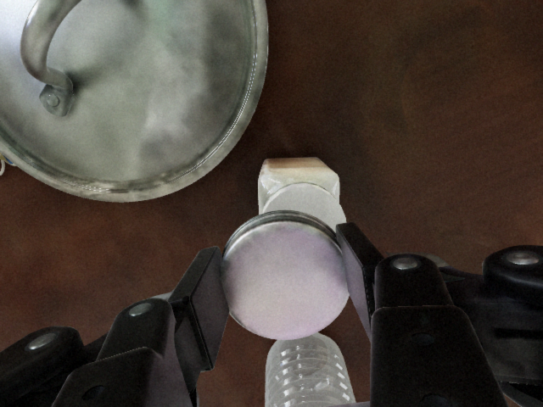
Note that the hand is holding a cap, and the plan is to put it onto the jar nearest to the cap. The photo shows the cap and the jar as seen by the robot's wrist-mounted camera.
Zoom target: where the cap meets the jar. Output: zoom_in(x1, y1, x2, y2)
zoom_in(200, 150, 400, 350)
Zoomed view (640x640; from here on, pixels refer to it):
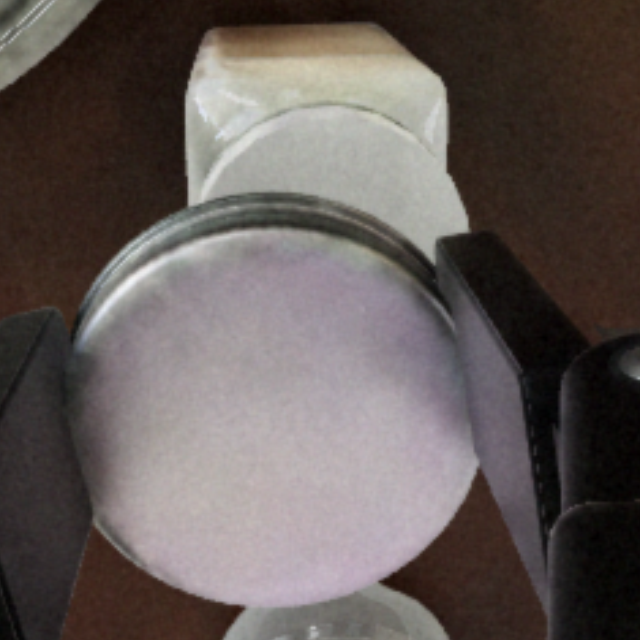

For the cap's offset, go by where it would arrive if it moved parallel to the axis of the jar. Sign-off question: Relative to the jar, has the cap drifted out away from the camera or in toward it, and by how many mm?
Out away from the camera, 2.1 mm

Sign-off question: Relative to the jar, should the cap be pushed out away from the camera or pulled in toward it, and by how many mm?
In toward the camera, 2.1 mm

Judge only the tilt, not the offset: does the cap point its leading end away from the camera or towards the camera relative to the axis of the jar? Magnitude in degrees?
towards, 0.9 degrees

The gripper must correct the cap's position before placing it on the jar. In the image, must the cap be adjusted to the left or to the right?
To the right
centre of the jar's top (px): (331, 253)
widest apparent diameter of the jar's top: 280 px
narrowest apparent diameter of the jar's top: 261 px
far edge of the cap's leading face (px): (301, 556)
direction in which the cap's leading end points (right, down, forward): [0.02, -0.26, 0.96]
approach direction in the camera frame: [0.01, -0.25, 0.97]
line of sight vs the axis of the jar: 19.4 degrees
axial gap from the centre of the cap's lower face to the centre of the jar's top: 32.8 mm
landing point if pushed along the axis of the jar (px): (261, 279)
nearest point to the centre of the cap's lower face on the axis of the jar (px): (358, 350)
